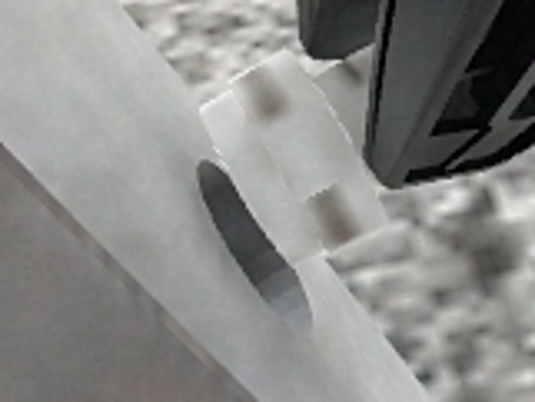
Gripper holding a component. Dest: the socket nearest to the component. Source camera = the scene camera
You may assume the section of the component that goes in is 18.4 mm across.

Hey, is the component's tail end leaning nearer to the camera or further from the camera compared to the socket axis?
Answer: further

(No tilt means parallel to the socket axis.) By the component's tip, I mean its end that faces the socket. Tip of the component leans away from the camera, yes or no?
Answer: No

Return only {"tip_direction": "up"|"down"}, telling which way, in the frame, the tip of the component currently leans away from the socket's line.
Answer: {"tip_direction": "up"}

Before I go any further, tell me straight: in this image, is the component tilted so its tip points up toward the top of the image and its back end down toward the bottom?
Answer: Yes

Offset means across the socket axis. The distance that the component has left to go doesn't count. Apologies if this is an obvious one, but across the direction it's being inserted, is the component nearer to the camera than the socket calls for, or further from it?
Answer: nearer

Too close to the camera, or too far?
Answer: Too close.

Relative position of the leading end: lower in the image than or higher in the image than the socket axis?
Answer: higher

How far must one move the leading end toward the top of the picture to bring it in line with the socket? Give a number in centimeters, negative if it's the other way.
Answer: -0.52

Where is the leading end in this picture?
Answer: (242, 190)

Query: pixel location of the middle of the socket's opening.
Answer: (257, 245)

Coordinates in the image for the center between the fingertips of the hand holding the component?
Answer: (400, 94)

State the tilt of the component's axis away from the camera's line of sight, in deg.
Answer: 86

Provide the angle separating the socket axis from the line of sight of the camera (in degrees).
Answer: 77

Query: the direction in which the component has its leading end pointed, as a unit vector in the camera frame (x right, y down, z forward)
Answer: [-0.86, 0.49, 0.11]

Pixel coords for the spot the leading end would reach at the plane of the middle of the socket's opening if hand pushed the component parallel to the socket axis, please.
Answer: (217, 206)
